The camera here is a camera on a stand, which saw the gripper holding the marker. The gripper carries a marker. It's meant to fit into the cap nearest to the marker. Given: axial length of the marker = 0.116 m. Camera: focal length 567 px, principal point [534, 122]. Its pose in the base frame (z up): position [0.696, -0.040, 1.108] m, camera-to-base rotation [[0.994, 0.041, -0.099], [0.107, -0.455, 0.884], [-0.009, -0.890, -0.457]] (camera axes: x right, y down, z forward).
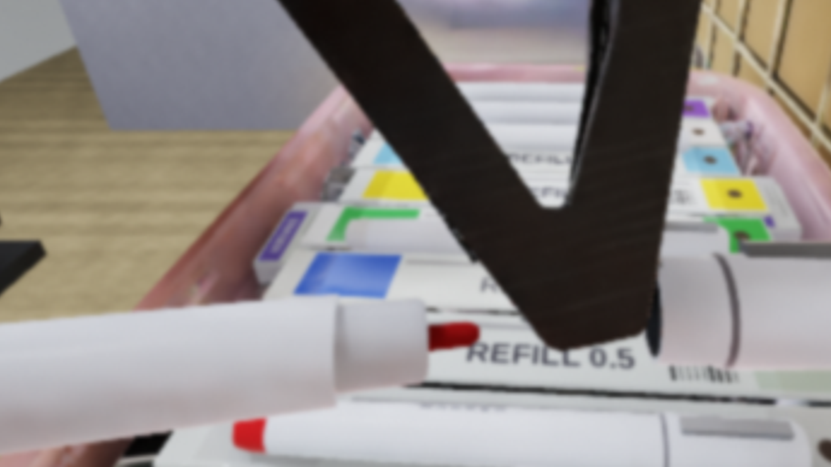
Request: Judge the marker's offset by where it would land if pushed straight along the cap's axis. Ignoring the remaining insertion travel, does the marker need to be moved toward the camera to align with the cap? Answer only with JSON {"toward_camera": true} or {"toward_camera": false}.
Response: {"toward_camera": true}

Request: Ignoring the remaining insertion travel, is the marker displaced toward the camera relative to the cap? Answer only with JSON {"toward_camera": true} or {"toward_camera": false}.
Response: {"toward_camera": false}

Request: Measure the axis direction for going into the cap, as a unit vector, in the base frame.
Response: [0.99, 0.11, -0.02]

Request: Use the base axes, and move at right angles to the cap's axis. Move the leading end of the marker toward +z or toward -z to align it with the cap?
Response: +z

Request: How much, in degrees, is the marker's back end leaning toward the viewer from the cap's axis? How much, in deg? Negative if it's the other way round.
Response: +14

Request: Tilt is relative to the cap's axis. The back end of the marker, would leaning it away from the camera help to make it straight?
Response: Yes

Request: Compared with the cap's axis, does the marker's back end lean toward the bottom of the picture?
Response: Yes

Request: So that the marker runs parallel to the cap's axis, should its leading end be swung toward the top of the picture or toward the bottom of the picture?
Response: Down

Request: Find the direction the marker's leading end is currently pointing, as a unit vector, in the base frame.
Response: [0.93, 0.35, -0.12]

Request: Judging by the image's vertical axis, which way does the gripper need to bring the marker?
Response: Up

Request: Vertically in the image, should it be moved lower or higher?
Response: Higher

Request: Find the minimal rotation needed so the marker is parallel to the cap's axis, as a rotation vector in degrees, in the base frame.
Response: [0, -6, -14]

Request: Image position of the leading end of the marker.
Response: [480, 332]

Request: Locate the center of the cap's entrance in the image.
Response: [651, 309]

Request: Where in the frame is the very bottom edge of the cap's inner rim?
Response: [654, 358]

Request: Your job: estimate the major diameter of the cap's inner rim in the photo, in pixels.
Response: 96 px

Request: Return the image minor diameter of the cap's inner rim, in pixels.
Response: 19 px

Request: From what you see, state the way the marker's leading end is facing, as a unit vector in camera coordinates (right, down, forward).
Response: [0.96, -0.01, 0.27]

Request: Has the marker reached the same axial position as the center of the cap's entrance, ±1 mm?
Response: No

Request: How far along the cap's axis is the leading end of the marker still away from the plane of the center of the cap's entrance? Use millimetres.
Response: 22.0 mm

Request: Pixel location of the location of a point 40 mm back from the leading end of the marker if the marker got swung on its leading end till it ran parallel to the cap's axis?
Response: [177, 330]

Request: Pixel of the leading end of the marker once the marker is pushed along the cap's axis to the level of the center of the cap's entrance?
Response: [646, 333]
